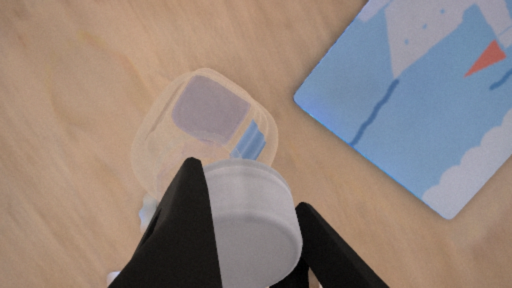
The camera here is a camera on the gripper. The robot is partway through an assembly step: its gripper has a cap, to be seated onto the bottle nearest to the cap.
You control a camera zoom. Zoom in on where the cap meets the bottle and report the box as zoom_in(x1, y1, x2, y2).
zoom_in(100, 28, 360, 288)
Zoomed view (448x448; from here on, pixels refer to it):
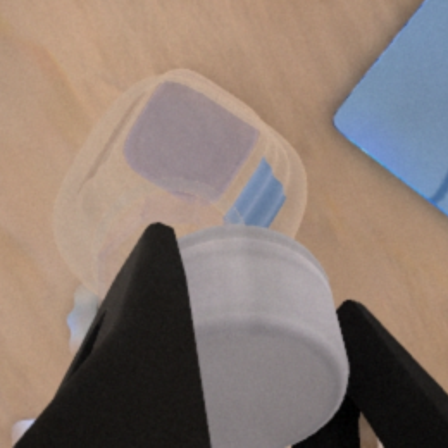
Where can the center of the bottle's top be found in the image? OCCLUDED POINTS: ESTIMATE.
(169,283)
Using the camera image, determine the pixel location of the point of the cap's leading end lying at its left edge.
(138,291)
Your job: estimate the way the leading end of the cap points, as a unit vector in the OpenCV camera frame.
[-0.08, -0.58, 0.81]
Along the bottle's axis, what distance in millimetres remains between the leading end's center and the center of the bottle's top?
8 mm
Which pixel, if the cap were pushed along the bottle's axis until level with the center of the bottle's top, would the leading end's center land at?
(231,276)
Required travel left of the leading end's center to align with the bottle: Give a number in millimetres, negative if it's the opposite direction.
11
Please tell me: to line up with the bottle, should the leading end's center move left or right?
Left
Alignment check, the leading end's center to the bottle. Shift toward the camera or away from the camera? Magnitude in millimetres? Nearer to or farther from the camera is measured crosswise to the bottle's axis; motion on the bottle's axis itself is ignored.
Away, 2 mm
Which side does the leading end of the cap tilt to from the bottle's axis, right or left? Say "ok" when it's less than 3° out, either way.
ok
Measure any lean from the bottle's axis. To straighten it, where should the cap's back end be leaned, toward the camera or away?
It should be leaned toward the camera.
